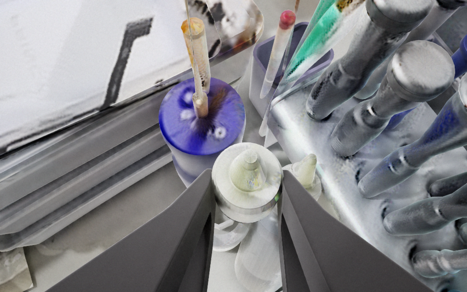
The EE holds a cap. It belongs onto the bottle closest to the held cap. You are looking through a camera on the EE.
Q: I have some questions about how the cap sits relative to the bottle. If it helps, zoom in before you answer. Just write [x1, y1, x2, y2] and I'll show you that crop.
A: [180, 120, 310, 250]
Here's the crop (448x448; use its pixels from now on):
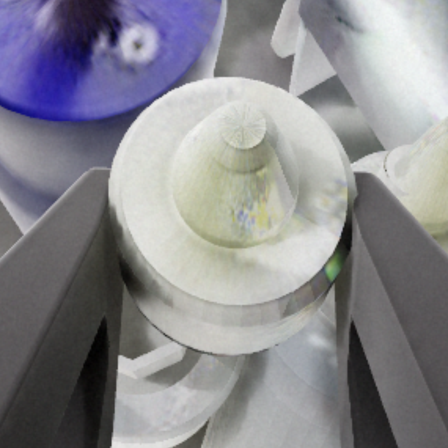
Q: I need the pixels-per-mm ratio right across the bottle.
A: 7.5
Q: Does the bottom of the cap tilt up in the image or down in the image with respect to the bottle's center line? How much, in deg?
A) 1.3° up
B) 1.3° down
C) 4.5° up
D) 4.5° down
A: D
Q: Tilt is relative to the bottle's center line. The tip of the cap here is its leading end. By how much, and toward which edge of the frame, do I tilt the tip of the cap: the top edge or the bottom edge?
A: 4.5° toward the top edge
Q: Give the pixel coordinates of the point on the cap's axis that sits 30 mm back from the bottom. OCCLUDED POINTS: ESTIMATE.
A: [230, 157]
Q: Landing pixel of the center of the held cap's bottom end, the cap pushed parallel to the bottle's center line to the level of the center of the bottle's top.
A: [217, 293]
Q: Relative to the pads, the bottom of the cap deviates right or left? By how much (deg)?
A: Left, 1.0°
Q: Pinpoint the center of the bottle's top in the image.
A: [130, 301]
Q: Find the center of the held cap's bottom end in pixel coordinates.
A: [224, 248]
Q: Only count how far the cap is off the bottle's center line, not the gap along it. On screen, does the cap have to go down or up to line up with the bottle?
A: Down
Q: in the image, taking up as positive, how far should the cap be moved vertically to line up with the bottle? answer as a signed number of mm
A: -1.1 mm
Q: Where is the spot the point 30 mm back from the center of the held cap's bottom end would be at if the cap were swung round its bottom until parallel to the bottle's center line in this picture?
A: [234, 186]
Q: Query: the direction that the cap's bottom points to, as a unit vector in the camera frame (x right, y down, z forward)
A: [0.02, 0.37, 0.93]
